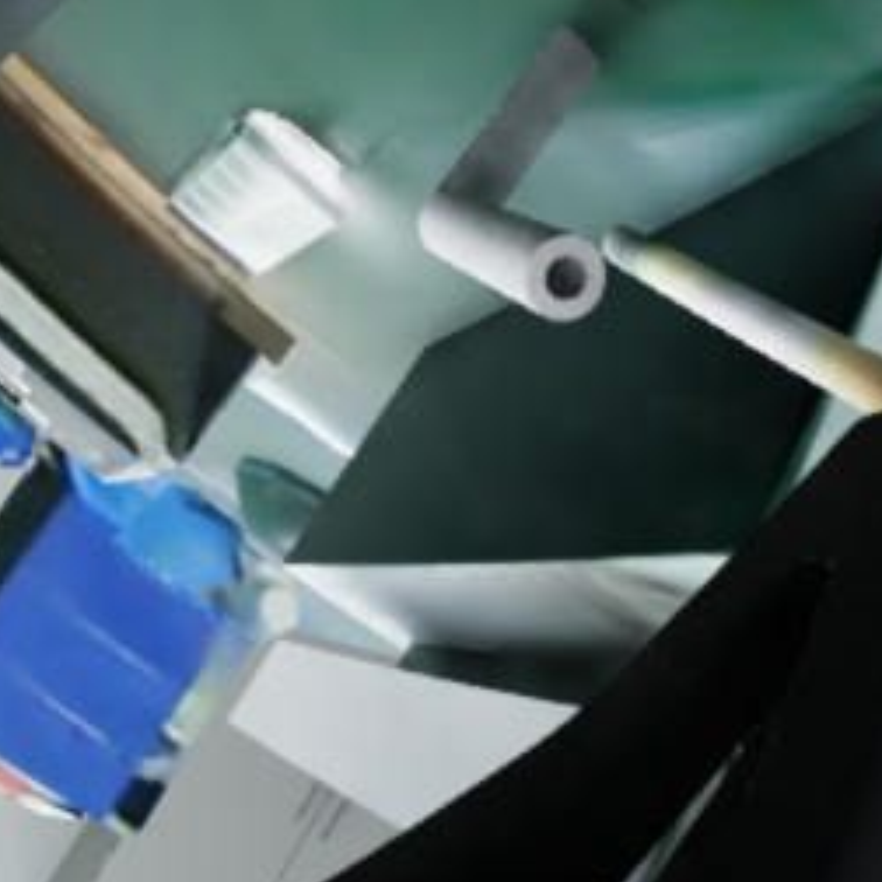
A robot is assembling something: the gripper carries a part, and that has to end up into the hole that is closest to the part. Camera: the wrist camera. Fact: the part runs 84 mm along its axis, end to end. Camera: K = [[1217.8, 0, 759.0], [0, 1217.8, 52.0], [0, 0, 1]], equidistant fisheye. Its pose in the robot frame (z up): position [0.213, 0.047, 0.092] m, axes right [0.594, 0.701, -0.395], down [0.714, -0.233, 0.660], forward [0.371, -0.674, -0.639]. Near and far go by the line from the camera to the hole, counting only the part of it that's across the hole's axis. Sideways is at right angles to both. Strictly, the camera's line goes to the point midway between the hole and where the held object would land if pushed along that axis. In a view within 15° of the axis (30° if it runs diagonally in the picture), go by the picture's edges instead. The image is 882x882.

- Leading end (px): x=619, y=243
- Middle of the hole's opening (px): x=566, y=278
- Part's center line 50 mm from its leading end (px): x=839, y=365
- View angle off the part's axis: 26°
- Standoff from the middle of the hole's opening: 3 mm
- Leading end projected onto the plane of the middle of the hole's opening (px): x=608, y=239
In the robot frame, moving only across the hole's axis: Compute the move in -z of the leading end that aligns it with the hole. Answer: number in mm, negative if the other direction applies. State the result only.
-7
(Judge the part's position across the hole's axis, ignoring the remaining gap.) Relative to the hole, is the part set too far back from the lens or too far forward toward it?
Too far back from the lens, 3 mm.
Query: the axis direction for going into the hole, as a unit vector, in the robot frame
[0.00, -0.94, -0.35]
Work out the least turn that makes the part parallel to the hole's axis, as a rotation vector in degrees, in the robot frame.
[-5, 0, 1]
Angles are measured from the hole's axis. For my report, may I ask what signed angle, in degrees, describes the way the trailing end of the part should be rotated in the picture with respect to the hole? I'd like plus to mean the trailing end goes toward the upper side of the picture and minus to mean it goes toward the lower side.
+4°
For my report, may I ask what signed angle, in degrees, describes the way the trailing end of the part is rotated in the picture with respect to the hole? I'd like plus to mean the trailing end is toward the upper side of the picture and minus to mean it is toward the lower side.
-4°
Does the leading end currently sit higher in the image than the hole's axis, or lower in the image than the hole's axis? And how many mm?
Higher, 6 mm
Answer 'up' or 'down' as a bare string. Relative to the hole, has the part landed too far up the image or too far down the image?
up
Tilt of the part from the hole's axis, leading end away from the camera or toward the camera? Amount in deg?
Away, 1°
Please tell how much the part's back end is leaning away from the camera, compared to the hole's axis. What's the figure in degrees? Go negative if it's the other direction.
-1
